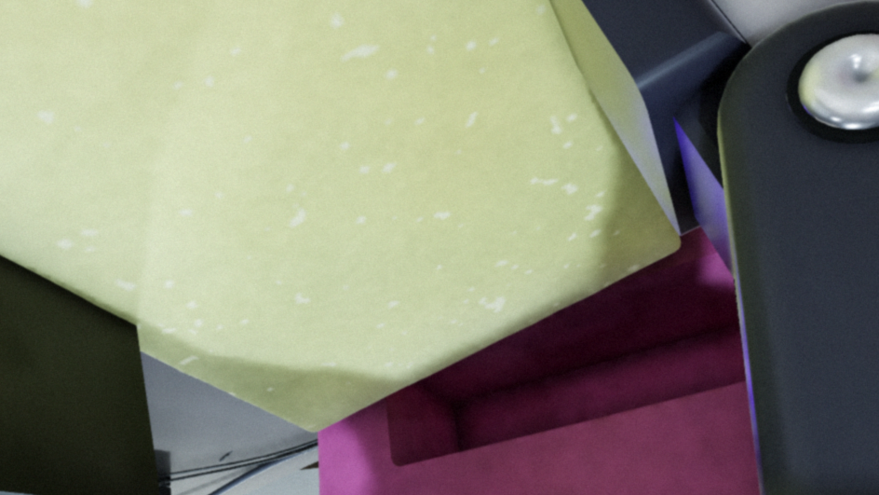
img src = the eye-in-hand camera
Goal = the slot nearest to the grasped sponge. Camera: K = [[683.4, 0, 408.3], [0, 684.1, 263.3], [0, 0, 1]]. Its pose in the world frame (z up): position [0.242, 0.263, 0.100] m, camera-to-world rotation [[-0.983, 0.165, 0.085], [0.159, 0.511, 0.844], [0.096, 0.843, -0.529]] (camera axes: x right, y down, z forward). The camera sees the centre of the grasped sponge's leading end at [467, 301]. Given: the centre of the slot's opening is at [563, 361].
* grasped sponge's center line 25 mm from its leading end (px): [398, 228]
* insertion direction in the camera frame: [0.47, 0.43, 0.77]
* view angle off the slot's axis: 25°
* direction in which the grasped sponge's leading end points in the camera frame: [0.46, 0.45, 0.77]
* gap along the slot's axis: 11.3 mm
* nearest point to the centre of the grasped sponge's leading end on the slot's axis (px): [542, 338]
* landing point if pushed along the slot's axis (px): [492, 325]

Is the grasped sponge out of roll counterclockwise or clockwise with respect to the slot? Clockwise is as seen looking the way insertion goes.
counterclockwise

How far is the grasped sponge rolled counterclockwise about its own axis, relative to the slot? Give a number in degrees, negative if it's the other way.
+11

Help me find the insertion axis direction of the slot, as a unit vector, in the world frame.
[-0.32, 0.95, 0.00]

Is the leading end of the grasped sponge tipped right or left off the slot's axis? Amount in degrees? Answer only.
left, 1°

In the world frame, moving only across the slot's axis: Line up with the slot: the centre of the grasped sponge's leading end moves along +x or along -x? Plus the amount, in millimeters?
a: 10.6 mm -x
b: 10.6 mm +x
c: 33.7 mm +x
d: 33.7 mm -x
a

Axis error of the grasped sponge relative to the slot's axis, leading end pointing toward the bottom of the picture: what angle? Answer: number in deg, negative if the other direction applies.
+1

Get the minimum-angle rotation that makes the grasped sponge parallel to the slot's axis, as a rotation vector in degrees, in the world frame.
[-1, 0, 1]

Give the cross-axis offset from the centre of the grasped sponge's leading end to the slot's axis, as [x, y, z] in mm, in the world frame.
[-10.6, -3.6, 10.5]

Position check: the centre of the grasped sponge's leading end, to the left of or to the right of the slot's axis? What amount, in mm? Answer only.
left, 12.3 mm

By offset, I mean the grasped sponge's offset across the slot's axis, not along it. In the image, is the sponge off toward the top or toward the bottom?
Top

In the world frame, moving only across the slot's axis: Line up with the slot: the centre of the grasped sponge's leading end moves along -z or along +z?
+z
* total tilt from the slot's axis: 2°
